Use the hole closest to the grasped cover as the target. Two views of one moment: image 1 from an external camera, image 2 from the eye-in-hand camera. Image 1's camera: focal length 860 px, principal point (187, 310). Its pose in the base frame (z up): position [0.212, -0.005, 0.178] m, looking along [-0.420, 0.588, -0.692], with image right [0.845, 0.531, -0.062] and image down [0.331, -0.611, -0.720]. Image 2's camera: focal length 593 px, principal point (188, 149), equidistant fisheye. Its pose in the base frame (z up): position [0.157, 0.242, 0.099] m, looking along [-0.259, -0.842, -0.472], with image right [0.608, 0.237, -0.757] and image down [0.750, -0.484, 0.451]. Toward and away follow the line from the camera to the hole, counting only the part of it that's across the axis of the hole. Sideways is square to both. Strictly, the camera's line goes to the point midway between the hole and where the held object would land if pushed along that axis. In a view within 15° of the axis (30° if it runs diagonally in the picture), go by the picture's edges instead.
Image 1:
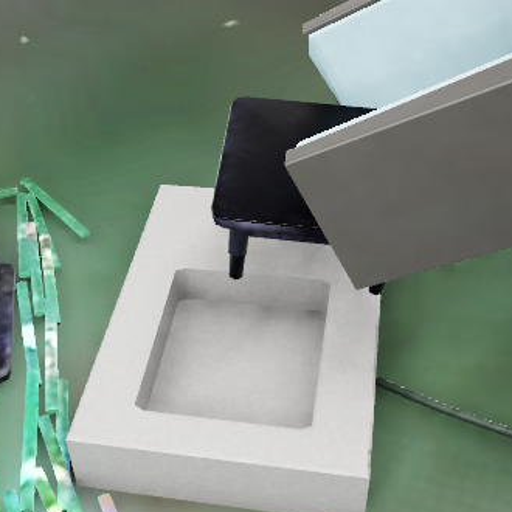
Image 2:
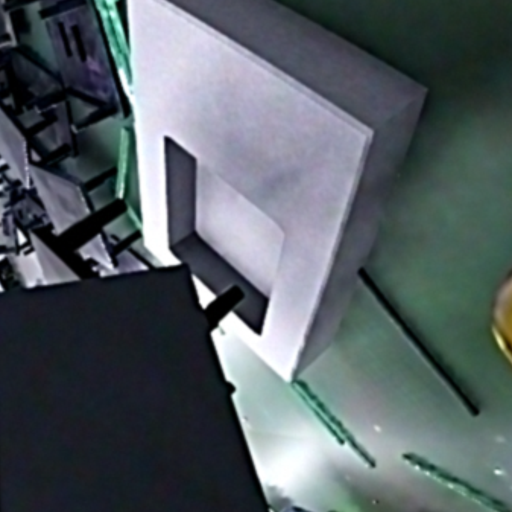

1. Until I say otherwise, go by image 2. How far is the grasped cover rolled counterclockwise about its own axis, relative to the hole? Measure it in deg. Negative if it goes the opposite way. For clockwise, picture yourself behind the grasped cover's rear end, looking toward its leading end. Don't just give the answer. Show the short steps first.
Across its leading end, its midline runs from (127, 258) to (240, 349)
Matched to the hole, that would run from (127, 255) to (240, 351)
So it's rolled about 3° counterclockwise
=> 3
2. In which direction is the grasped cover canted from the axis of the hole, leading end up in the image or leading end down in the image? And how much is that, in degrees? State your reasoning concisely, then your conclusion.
Leading end at (180, 302)
10 mm back along its center line: (143, 333)
If it were straight, that would be at (140, 330)
The difference has a component of 3.7 px down in the image
At about 5.21 px/mm, that's 3.7 / 5.21 = 0.7 mm
Its rear end leans asin(0.7 / 10) = 4° that way, so its leading end points up in the image
=> up, 4 degrees
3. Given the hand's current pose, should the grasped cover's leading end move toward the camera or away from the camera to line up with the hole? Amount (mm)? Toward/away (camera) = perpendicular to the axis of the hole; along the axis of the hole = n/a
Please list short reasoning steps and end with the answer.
Image 2: leading end at (180, 302), hole at (215, 243)
Image 1: leading end at (309, 226), hole at (237, 340)
Let g be the gap along the axis, d the offset away from image 2's camera, and s the offset downward in image 2
s ≈ 6.0 mm
In image 2 it looks 12.4 mm out along the axis: 0.9 g + 0.43 d - 0.01 s = 12.4
In image 1 it looks 24.4 mm out along the axis: 0.69 g - 0.58 d - 0.43 s = 24.4
Solving: g = 23.0 mm, d = -19.2 mm
=> away, 19.2 mm
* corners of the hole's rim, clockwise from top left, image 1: (176, 267), (331, 280), (312, 430), (131, 409)
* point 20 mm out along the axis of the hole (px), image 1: (235, 275)
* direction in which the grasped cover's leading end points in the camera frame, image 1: [-0.01, 0.71, 0.71]
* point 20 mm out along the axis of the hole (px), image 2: (151, 288)
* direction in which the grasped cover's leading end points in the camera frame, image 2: [0.70, -0.49, 0.51]
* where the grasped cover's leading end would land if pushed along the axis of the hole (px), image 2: (262, 241)
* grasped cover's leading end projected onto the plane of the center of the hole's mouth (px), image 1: (305, 302)
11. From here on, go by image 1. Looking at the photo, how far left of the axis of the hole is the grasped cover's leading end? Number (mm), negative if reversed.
-15.6
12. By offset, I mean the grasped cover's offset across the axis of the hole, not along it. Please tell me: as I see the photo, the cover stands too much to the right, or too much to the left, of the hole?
Too much to the right
